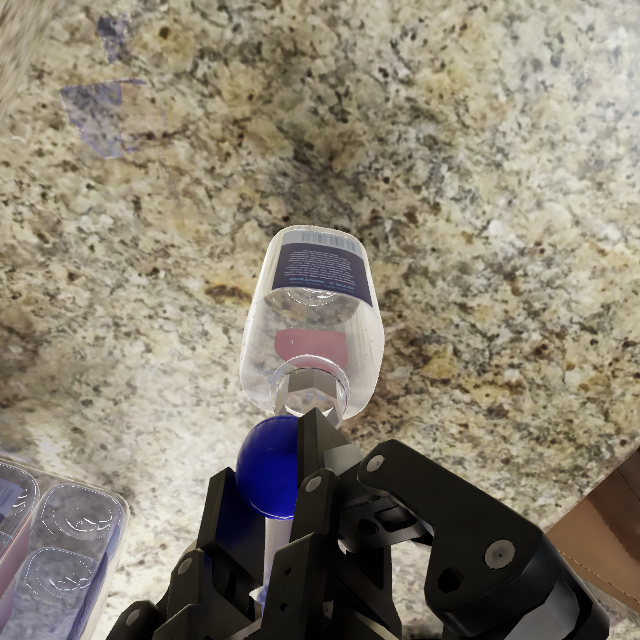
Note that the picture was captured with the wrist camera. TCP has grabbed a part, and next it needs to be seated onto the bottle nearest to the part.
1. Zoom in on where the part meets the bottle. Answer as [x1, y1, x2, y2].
[200, 320, 370, 490]
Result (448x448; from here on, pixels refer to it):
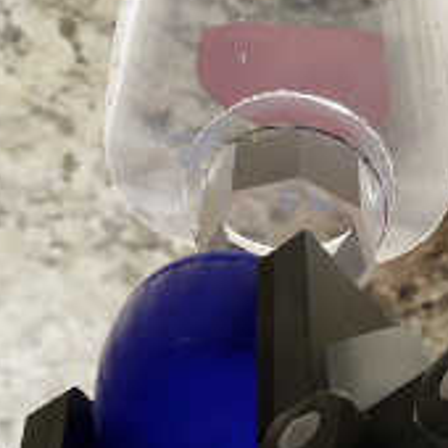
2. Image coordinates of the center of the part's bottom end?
(229, 353)
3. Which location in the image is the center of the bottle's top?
(286, 257)
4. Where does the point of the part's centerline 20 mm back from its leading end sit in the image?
(213, 433)
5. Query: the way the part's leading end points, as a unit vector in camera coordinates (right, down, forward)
[0.05, -0.27, 0.96]
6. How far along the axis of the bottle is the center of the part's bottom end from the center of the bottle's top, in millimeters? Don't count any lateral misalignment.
25.1 mm
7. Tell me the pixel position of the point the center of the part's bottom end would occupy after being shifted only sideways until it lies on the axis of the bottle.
(282, 357)
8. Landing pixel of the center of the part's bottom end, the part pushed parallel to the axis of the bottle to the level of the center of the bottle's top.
(238, 253)
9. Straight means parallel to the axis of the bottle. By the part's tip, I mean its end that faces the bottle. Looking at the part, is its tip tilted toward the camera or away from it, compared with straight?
away
